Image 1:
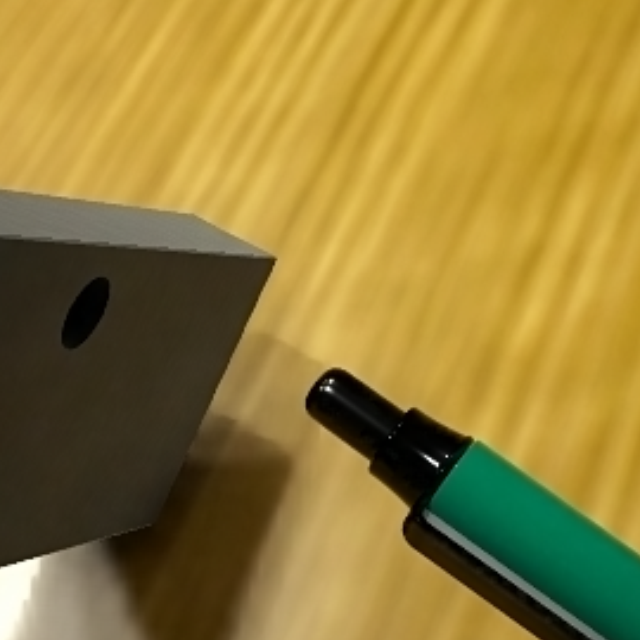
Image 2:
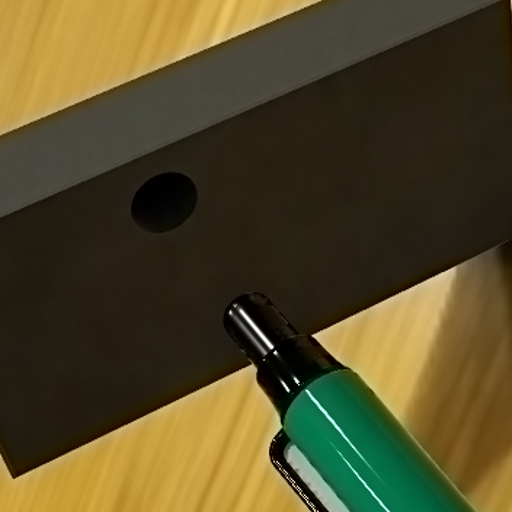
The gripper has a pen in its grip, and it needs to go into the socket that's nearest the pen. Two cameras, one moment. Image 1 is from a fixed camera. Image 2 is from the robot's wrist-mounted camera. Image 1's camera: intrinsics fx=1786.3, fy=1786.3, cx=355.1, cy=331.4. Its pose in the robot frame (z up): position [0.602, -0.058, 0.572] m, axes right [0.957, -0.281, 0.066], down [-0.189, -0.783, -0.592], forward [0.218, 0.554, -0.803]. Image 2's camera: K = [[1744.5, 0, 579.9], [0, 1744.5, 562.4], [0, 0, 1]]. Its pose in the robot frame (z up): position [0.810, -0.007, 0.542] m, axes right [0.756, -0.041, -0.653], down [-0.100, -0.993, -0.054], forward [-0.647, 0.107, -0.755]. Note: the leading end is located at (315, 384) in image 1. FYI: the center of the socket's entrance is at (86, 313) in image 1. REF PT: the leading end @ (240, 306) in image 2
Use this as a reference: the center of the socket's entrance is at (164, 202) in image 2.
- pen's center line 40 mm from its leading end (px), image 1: (609, 596)
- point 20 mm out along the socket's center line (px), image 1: (227, 390)
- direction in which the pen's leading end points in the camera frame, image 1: [-0.81, -0.57, 0.15]
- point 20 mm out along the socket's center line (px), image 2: (228, 287)
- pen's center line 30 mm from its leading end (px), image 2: (377, 470)
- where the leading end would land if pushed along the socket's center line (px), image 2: (141, 176)
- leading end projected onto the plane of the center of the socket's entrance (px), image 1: (98, 269)
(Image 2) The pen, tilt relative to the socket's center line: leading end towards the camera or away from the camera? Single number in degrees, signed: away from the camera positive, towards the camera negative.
-10
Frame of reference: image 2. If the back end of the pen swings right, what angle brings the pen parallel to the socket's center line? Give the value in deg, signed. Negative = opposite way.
-3
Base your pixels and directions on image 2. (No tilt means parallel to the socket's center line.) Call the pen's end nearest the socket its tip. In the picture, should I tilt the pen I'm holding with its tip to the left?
No
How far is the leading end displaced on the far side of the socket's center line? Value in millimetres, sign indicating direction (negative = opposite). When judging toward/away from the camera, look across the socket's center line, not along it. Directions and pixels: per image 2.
-6
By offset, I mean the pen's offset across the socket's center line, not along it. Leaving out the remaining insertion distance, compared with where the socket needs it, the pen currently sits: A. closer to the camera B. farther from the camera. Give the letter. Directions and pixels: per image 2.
A
